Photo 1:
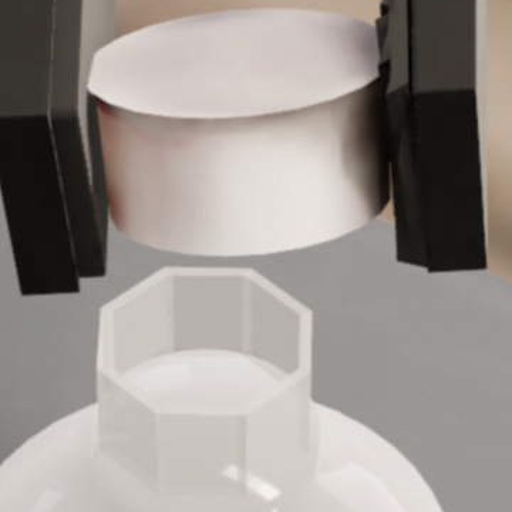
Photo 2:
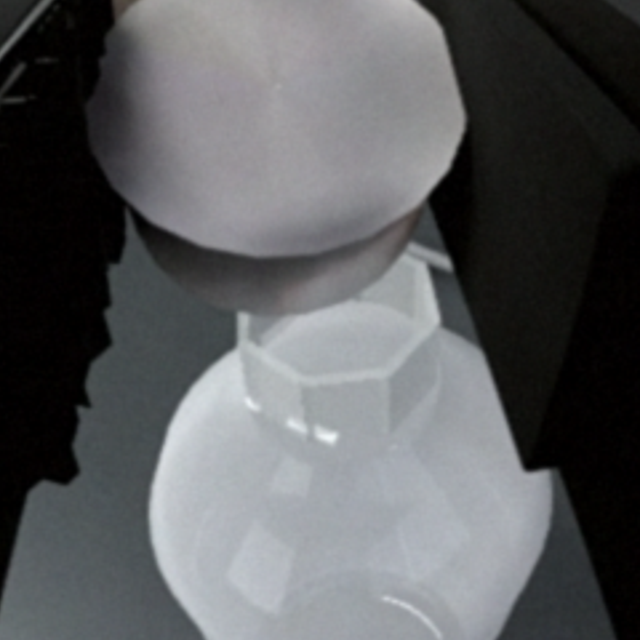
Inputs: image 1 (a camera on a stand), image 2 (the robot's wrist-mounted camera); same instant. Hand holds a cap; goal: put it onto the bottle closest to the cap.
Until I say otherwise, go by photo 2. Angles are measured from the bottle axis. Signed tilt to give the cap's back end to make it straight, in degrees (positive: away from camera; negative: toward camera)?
+20°

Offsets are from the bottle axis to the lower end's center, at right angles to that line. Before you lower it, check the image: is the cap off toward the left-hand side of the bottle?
Yes

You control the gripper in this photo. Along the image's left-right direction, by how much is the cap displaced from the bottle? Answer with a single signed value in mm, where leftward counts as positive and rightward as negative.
+5.2 mm

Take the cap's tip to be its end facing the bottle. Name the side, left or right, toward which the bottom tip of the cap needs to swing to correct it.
right
